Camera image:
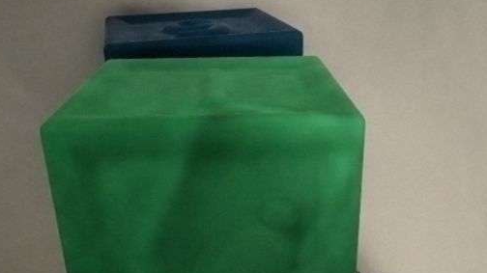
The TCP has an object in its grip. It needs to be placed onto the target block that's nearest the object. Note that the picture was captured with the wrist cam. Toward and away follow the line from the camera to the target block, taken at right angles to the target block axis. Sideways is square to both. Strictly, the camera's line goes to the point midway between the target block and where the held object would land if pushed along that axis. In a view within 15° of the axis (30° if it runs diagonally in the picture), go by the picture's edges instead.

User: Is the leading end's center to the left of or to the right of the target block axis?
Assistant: left
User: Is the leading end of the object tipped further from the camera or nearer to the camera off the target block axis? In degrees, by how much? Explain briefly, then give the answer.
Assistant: Leading end at (219, 154)
50 mm back along its center line: (213, 251)
If it were straight, that would be at (265, 250)
The difference has a component of 19.9 px nearer to the camera
At about 4.31 px/mm, that's 19.9 / 4.31 = 4.6 mm
Its tail end leans asin(4.6 / 50) = 5° that way, so its leading end points further from the camera
=> further, 5°
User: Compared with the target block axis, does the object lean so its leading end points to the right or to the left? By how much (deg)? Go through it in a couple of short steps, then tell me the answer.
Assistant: Leading end at (219, 154)
50 mm back along its center line: (213, 251)
If it were straight, that would be at (265, 250)
The difference has a component of 47.0 px to the left
At about 5.25 px/mm, that's 47.0 / 5.25 = 9.0 mm
Its tail end leans asin(9.0 / 50) = 10° that way, so its leading end points to the right
=> right, 10°
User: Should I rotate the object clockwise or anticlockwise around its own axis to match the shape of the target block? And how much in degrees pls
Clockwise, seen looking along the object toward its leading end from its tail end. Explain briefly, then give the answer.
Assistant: Across its leading end, its midline runs from (118, 157) to (318, 151)
Matched to the target block, that would run from (118, 158) to (318, 149)
So it's rolled about 1° clockwise
=> anticlockwise, 1°
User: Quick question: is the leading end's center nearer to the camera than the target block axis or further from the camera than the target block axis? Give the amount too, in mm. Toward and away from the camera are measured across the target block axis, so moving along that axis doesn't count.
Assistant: further, 2.0 mm
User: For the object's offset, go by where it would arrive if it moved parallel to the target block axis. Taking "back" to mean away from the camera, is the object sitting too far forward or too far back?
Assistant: too far back
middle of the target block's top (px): (214, 132)
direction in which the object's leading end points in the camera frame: [-0.08, -0.40, 0.91]
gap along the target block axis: 11.0 mm
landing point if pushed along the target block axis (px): (213, 140)
